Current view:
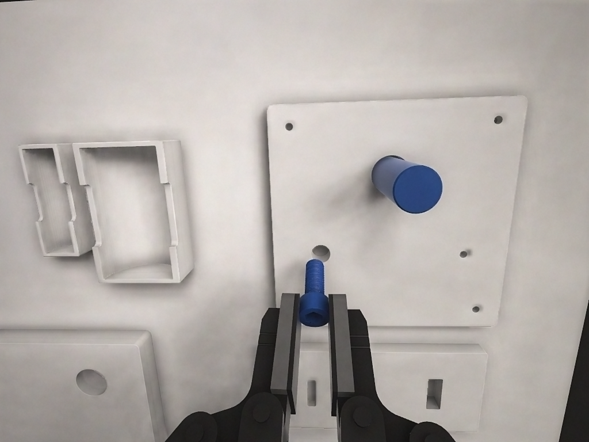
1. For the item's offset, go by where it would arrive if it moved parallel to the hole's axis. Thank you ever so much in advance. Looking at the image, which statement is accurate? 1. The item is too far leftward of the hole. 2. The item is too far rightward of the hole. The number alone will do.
1

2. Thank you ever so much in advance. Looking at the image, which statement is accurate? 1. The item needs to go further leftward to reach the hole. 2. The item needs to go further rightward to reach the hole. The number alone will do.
2

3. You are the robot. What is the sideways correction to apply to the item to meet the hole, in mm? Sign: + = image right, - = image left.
+2.9 mm

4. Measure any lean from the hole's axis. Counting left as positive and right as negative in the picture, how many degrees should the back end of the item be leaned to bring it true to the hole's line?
-2°

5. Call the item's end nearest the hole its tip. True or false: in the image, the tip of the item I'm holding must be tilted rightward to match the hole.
False

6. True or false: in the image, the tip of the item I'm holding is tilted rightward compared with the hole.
True

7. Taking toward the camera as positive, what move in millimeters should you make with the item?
1.6 mm

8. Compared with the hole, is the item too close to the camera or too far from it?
Too far

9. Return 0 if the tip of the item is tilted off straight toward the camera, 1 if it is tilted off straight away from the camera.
0
